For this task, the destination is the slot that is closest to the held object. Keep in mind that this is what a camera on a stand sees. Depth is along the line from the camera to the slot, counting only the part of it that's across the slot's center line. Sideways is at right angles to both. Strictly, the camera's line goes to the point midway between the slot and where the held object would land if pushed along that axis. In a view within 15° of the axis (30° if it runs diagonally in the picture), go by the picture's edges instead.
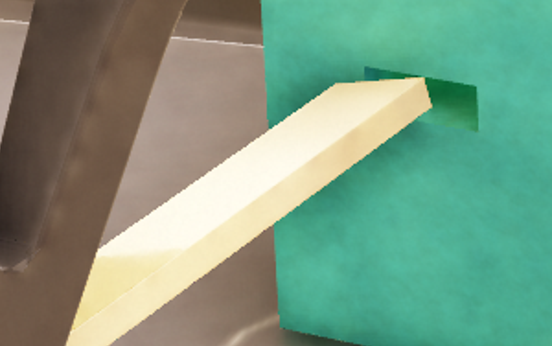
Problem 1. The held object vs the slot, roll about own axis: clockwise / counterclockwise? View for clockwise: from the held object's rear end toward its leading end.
Counterclockwise
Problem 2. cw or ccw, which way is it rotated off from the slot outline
ccw
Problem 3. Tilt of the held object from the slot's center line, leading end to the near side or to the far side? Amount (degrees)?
Near side, 1 degree
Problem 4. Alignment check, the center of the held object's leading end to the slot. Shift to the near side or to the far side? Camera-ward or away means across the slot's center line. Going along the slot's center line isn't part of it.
Near side
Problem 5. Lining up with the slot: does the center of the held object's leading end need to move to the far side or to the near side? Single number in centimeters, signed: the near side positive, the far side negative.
0.1
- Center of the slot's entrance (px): (421, 99)
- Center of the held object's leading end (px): (385, 93)
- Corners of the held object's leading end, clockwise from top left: (336, 83), (427, 74), (435, 104), (344, 112)
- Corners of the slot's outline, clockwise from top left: (364, 66), (477, 86), (478, 132), (366, 111)
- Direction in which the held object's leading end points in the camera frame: [0.50, -0.45, 0.74]
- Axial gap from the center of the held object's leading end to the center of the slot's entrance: 0.2 cm
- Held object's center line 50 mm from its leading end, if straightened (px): (96, 293)
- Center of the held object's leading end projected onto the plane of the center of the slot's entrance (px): (397, 85)
